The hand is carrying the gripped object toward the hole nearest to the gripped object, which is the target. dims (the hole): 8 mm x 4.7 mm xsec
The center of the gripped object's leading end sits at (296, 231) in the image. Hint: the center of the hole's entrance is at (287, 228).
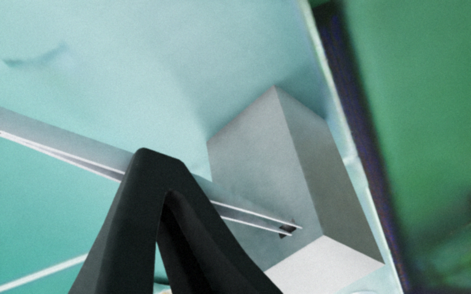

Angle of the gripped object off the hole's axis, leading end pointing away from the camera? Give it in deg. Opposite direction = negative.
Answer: -2
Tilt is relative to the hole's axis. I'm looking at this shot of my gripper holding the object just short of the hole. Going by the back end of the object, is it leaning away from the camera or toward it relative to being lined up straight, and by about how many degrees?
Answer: Away from the camera, 2°
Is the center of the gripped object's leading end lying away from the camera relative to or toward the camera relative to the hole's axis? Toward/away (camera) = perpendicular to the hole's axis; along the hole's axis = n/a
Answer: Toward
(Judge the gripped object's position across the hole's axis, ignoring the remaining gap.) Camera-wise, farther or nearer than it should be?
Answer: Nearer
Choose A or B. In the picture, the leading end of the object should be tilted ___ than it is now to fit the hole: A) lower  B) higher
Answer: A
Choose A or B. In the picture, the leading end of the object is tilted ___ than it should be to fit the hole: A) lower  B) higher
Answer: B
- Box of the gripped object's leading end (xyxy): [290, 225, 303, 236]
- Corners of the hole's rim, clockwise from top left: (277, 228), (293, 217), (297, 228), (280, 239)
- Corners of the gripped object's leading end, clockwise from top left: (290, 234), (302, 225), (303, 228), (290, 236)
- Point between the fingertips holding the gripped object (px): (154, 167)
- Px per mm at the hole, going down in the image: 2.8
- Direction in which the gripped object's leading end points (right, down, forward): [0.74, 0.35, 0.57]
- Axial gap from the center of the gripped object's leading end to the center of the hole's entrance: 3 mm
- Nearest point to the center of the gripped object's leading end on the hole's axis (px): (281, 226)
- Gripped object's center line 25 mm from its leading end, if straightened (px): (246, 207)
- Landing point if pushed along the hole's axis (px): (301, 233)
